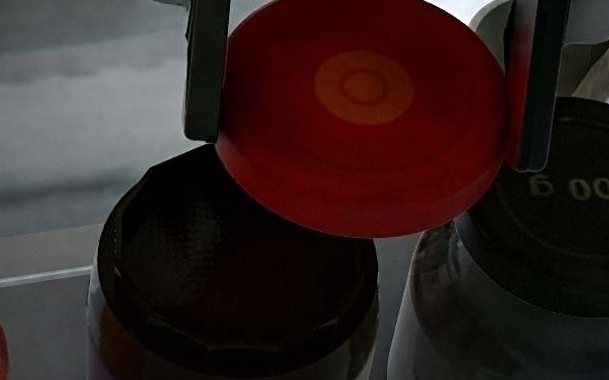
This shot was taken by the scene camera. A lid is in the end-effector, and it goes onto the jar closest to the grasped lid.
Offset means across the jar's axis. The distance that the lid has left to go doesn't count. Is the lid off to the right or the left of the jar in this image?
The right
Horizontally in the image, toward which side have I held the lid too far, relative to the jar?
The right.
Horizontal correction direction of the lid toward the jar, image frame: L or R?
L
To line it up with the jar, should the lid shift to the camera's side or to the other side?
the camera's side
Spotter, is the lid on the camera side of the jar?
No
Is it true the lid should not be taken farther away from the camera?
Yes
